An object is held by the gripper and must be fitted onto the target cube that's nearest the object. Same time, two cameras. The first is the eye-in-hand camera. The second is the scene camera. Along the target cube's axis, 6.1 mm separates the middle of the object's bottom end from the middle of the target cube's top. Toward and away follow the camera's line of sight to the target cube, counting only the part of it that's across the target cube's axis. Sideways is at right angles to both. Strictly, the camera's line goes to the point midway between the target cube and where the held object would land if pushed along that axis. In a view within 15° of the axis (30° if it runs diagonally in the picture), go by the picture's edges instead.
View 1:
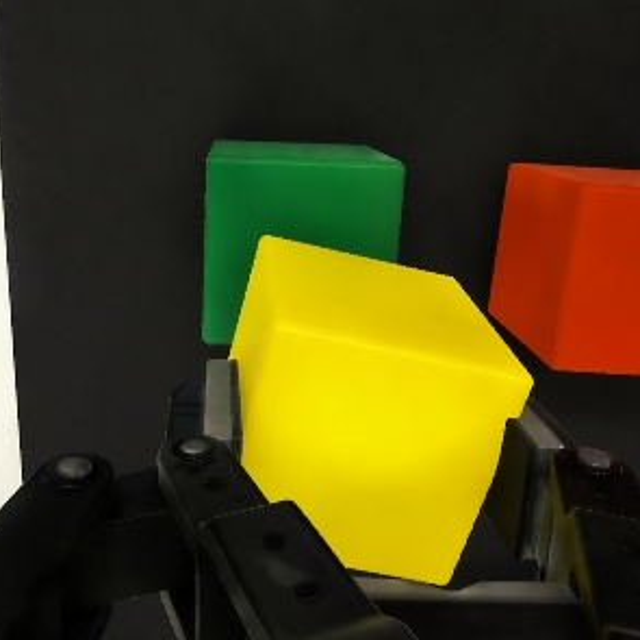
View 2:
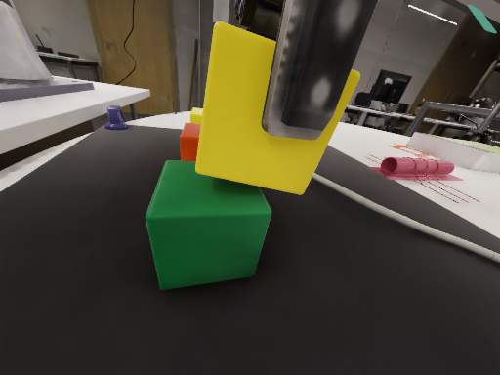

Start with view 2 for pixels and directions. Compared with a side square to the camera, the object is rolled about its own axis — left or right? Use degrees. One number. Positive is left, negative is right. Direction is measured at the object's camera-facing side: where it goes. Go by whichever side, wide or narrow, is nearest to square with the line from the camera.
-9
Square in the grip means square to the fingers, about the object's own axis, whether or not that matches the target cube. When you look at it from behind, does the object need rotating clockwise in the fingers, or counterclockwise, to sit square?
counterclockwise
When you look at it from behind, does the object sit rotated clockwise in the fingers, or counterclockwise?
clockwise
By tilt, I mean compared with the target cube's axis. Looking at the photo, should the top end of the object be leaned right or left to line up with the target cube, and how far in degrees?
Left, 6°
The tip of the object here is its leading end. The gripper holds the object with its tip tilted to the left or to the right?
The tip is tilted to the left.
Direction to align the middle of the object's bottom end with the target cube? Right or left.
Left
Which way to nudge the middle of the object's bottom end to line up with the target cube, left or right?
Left
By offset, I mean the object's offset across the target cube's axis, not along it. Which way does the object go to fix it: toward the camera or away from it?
Toward the camera, 12.3 mm.
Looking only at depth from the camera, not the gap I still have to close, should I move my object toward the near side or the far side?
Toward the near side.
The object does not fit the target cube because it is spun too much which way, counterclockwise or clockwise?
clockwise
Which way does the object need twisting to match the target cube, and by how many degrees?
Counterclockwise, 11°
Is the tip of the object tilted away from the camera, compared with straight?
No
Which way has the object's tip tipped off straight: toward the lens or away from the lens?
Toward the lens, by 2°.
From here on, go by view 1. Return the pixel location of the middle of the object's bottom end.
(331, 344)
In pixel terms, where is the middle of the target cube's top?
(301, 257)
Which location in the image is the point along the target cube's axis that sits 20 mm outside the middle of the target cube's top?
(309, 278)
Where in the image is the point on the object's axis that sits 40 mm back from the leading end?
(359, 435)
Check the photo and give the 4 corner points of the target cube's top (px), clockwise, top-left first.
(206, 155), (407, 162), (390, 352), (201, 346)
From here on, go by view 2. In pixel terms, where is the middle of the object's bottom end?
(249, 164)
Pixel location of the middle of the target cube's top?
(211, 181)
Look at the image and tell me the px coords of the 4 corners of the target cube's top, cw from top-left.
(165, 158), (247, 162), (274, 211), (143, 216)
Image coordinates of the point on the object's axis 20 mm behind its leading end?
(259, 128)
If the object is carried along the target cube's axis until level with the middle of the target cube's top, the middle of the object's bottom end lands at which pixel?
(247, 174)
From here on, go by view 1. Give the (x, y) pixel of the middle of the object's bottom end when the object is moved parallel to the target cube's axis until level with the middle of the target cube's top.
(328, 335)
